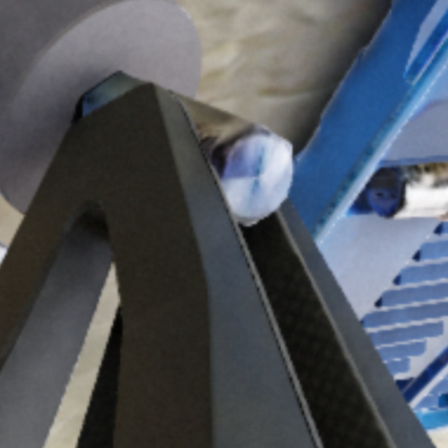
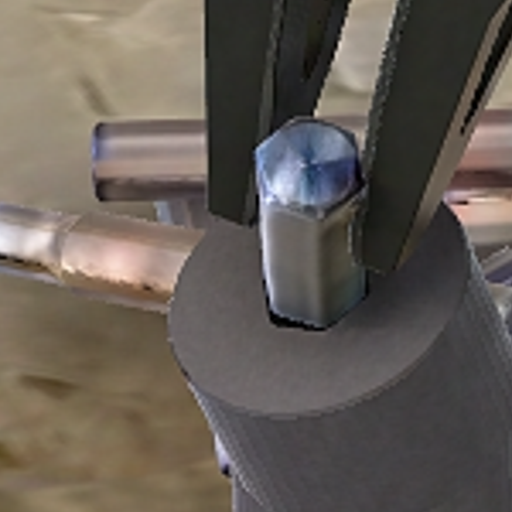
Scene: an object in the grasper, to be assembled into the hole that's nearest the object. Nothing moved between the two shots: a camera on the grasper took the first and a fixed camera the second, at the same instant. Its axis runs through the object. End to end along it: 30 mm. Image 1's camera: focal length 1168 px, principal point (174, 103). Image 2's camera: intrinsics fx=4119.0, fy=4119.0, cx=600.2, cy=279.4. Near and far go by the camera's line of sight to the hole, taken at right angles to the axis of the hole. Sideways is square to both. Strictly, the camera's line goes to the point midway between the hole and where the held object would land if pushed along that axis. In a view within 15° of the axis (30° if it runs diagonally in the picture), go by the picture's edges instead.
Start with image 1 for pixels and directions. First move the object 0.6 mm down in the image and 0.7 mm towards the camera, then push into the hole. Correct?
No. That move goes the wrong way. Swing the object's tail end 8° down in the image and 22° away from the camera, pivoting on its leading end. Shift the object 0.6 mm down in the image and 0.7 mm away from the camera. Then guide it straight in.
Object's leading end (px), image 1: (115, 115)
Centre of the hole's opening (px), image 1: (106, 113)
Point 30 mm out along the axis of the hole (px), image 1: (273, 250)
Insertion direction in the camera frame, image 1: [-0.65, -0.50, 0.57]
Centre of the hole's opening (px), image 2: (316, 287)
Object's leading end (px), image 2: (314, 281)
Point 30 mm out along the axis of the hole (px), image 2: (226, 100)
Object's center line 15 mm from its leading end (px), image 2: (312, 224)
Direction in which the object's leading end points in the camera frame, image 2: [-0.05, 0.38, 0.92]
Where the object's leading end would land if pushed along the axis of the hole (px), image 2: (320, 292)
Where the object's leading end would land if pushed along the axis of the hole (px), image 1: (106, 107)

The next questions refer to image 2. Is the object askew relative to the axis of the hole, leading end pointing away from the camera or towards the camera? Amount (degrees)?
22° away

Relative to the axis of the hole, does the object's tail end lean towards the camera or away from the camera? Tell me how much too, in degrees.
22° towards
